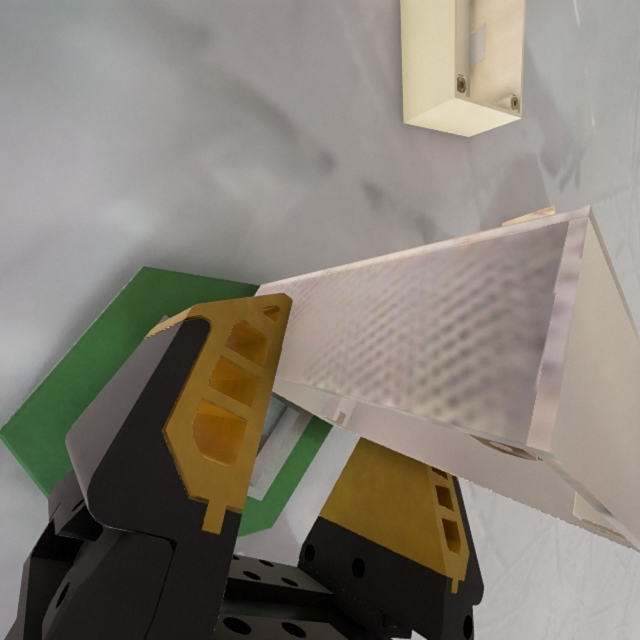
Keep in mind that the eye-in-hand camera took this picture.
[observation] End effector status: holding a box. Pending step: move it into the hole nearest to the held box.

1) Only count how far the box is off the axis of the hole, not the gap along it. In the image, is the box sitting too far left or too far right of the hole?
Right

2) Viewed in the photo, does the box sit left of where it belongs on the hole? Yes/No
No

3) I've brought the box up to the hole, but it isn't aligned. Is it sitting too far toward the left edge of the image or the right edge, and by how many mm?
The right edge, 36 mm

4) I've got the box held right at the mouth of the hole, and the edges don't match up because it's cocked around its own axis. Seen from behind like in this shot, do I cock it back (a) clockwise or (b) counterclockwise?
a

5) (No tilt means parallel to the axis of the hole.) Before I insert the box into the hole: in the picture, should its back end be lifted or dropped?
Dropped

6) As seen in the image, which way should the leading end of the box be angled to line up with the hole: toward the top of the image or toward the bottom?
top

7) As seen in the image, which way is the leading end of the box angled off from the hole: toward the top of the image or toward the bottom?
bottom

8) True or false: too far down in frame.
False

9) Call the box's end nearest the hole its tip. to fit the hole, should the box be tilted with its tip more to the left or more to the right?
right
